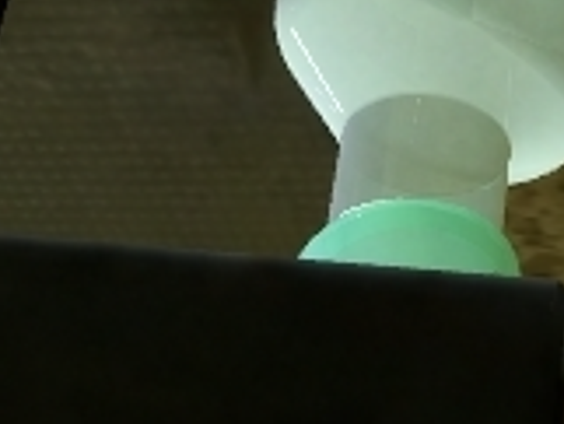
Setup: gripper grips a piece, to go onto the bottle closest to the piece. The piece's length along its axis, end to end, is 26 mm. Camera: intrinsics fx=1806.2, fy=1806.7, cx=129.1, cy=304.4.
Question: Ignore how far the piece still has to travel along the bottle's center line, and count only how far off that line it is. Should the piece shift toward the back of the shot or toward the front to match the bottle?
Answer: Toward the back

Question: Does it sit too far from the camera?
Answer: No.

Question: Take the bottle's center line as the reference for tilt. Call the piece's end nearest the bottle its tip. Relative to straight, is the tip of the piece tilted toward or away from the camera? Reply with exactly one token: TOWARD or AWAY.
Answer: AWAY

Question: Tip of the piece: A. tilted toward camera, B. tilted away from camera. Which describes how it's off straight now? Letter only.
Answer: B

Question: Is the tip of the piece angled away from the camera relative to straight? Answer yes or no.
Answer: yes

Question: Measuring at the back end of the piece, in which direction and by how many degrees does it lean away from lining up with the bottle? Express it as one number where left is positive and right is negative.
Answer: -10°

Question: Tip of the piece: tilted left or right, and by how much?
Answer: Left by 10°

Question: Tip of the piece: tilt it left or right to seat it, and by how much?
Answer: Right by 10°
